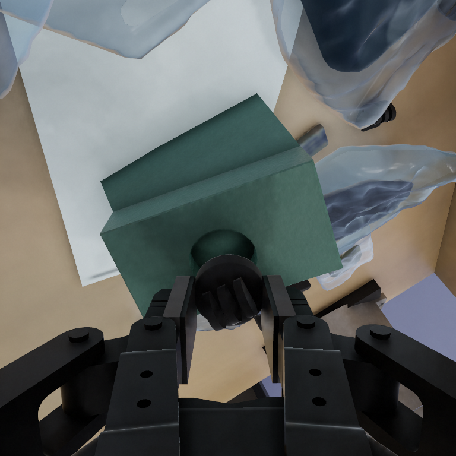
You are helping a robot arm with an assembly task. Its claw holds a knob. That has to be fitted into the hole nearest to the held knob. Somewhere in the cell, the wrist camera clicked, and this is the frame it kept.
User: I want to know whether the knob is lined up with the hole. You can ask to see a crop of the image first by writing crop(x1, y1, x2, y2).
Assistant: crop(160, 210, 310, 360)
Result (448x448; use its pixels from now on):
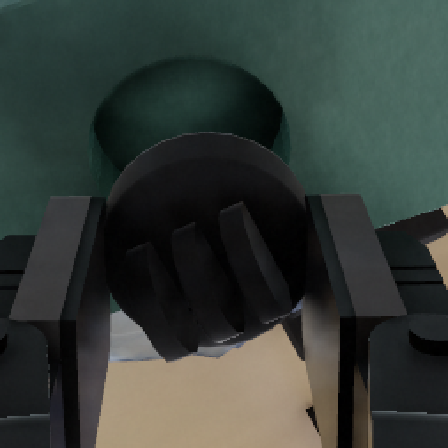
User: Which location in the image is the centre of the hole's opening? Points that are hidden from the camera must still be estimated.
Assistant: (189, 150)
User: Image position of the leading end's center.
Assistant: (207, 223)
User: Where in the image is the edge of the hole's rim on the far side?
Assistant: (196, 238)
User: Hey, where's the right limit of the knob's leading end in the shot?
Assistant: (311, 216)
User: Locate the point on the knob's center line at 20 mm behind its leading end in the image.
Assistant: (209, 311)
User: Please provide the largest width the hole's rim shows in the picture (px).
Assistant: 203 px
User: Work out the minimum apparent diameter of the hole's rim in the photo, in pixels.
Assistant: 181 px
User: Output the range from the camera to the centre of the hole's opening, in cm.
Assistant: 17.0 cm
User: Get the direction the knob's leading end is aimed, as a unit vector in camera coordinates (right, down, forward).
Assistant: [-0.01, -0.38, 0.92]
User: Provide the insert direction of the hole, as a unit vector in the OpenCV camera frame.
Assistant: [-0.04, -0.39, 0.92]
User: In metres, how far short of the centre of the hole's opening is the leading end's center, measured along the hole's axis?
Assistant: 0.0106 m
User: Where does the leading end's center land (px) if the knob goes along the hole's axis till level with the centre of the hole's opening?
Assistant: (204, 183)
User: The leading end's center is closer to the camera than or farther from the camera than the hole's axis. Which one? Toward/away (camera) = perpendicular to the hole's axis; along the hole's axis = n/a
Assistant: farther
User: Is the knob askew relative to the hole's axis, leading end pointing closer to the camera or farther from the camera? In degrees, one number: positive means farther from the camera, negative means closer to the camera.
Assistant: 0
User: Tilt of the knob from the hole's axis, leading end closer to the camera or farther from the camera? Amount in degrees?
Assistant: 0 degrees
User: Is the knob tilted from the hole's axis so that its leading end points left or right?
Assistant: right
